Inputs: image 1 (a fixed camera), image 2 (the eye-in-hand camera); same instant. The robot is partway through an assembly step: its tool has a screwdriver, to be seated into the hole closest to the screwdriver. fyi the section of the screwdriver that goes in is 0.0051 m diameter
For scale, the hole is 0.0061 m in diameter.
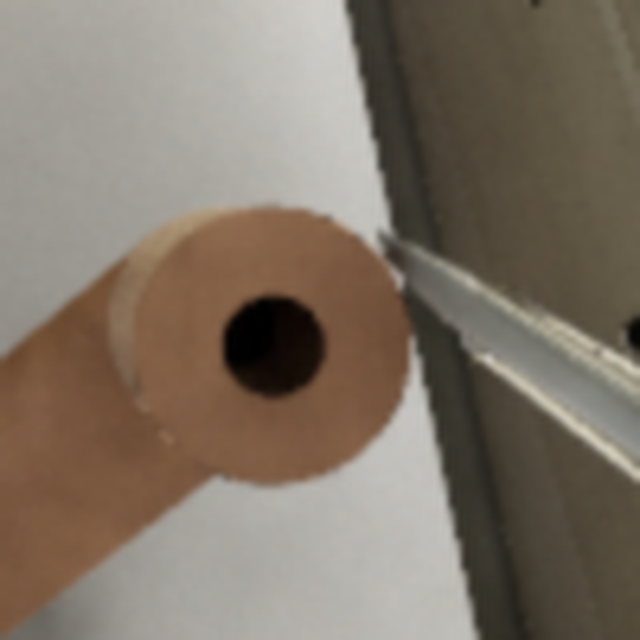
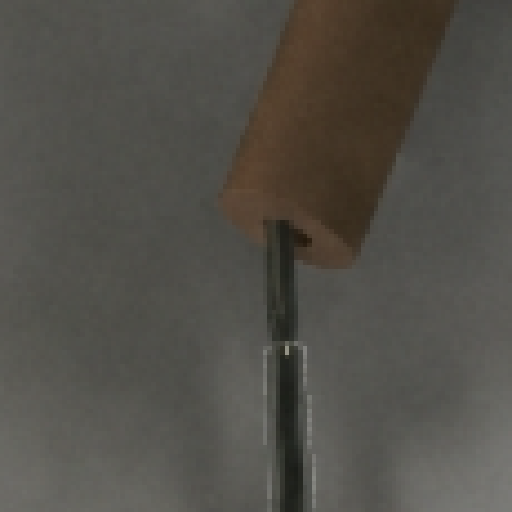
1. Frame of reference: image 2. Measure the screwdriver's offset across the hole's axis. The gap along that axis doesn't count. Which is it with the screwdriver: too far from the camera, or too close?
Too close to the camera, 9 mm.

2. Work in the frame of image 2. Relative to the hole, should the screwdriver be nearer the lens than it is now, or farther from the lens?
Farther

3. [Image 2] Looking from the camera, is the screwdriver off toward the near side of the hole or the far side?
Near side

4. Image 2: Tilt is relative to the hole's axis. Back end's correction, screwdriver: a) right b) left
b

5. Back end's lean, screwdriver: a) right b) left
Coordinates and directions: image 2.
a

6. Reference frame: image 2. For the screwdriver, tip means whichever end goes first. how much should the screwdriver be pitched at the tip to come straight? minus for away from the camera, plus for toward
+6°

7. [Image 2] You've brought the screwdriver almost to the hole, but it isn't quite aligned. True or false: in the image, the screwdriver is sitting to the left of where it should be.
True
